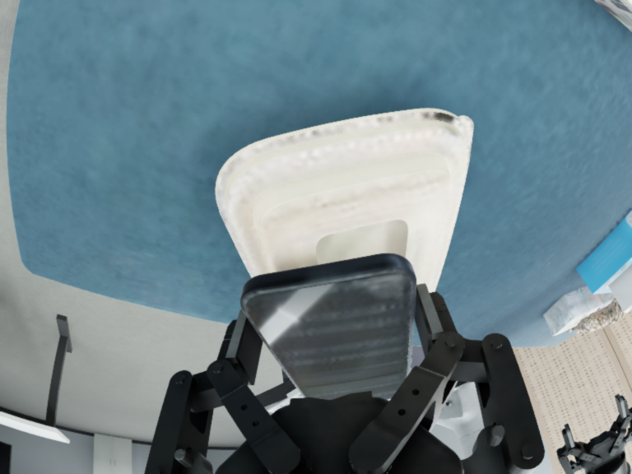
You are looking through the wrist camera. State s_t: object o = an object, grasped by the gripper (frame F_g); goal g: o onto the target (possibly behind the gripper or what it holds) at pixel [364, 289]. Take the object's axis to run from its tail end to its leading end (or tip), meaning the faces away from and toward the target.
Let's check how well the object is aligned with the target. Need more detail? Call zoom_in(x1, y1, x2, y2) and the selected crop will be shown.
zoom_in(120, 124, 470, 474)
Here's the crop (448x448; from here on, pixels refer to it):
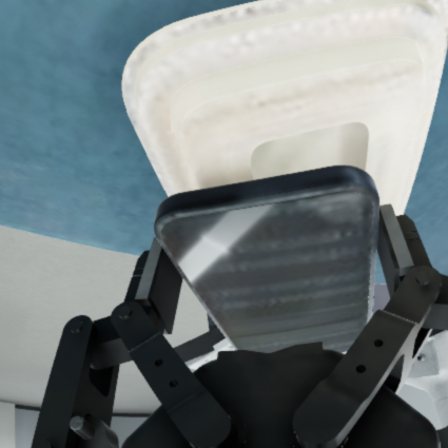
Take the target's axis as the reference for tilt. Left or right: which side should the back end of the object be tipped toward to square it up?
Right
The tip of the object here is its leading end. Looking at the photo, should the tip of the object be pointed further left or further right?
It should be pointed further left.
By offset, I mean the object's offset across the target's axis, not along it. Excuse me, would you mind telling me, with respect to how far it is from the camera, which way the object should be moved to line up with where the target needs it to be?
Nearer the camera
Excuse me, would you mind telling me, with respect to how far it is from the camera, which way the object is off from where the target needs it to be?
Too far from the camera
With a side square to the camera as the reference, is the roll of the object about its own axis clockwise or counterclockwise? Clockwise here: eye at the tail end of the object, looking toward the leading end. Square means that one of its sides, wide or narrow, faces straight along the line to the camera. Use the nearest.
counterclockwise
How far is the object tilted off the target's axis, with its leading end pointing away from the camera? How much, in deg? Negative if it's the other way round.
8
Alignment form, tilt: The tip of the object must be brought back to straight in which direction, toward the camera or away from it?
The tip must be brought back 8° toward the camera.
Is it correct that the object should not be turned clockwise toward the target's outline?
No
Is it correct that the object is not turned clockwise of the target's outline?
Yes
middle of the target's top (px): (313, 212)
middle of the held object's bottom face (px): (288, 290)
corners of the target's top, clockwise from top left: (176, 120), (426, 67), (381, 255), (247, 288)
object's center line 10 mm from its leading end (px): (290, 307)
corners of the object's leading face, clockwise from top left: (144, 192), (374, 156), (365, 335), (245, 351)
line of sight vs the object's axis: 62°
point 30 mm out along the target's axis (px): (330, 268)
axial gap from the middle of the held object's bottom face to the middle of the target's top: 23.9 mm
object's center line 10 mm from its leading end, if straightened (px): (292, 308)
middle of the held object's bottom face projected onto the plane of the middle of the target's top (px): (279, 249)
